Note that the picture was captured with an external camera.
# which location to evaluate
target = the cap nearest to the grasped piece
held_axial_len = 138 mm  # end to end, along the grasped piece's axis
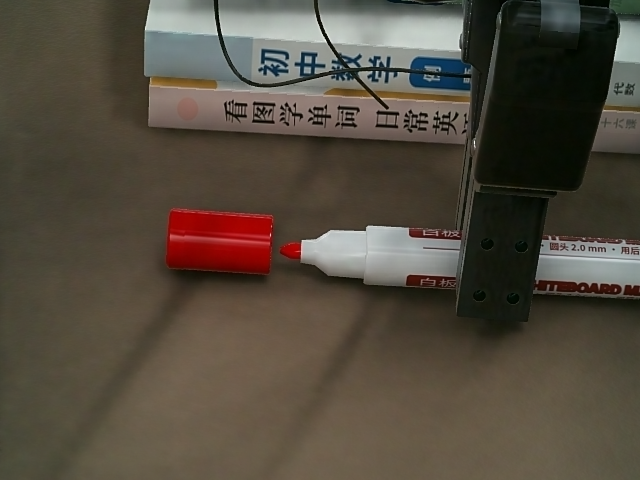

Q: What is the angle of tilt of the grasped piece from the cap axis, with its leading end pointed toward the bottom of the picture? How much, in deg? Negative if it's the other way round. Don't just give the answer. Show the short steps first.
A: Leading end at (279, 250)
50 mm back along its center line: (457, 259)
If it were straight, that would be at (456, 261)
The difference has a component of 1.9 px toward the top of the picture
At about 3.55 px/mm, that's 1.9 / 3.55 = 0.5 mm
Its back end leans asin(0.5 / 50) = 1° that way, so its leading end points toward the bottom of the picture
Answer: 1

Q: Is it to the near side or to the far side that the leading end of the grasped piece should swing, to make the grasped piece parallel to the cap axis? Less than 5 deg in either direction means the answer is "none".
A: none

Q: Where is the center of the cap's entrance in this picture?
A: (271, 245)

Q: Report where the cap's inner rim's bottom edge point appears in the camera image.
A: (269, 269)

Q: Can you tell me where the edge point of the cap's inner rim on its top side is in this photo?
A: (273, 220)

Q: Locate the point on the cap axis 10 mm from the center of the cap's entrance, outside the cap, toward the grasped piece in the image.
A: (306, 247)

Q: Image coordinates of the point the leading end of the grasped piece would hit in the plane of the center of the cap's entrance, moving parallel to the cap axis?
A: (271, 249)

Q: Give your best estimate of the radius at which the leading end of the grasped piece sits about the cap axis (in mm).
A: 1.6 mm
